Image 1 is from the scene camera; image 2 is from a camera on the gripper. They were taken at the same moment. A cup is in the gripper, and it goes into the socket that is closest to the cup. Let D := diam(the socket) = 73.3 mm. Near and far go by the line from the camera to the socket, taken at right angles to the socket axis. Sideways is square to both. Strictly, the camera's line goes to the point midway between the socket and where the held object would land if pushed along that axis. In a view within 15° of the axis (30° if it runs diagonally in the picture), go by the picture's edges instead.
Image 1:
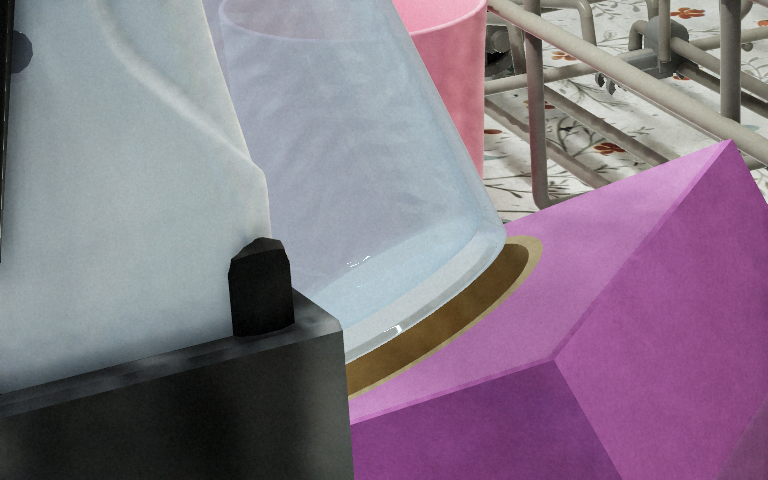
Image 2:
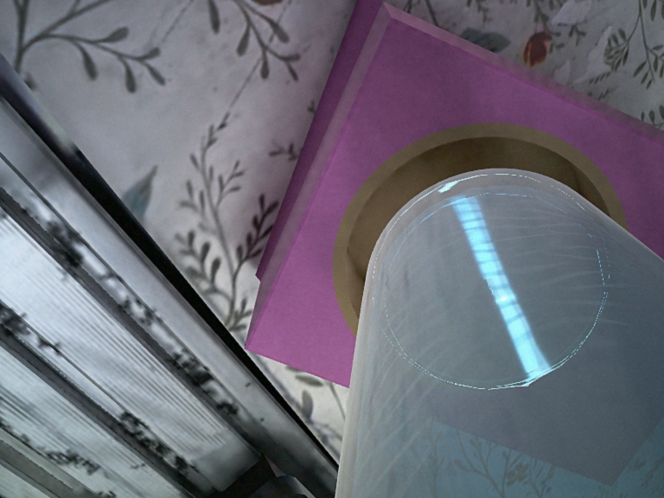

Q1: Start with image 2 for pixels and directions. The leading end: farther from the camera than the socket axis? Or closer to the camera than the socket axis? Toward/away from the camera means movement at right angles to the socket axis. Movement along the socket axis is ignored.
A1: Farther
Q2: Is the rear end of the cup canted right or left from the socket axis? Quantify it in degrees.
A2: 0°
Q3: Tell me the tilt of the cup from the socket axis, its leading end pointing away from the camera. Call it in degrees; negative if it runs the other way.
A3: 1
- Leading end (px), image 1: (381, 310)
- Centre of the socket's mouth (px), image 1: (387, 329)
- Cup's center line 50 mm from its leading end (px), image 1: (267, 120)
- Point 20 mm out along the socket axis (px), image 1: (343, 255)
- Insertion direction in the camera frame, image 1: [0.50, 0.85, 0.20]
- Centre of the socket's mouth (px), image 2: (479, 268)
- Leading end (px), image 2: (489, 286)
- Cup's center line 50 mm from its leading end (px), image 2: (530, 391)
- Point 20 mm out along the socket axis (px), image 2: (493, 301)
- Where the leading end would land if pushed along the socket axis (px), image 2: (486, 277)
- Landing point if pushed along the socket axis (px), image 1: (393, 330)
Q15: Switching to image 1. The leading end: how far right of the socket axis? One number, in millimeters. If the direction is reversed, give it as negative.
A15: 1.1
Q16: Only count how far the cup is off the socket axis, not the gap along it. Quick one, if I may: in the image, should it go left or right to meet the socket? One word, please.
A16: left
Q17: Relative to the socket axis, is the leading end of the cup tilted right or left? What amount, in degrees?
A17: Right, 1°
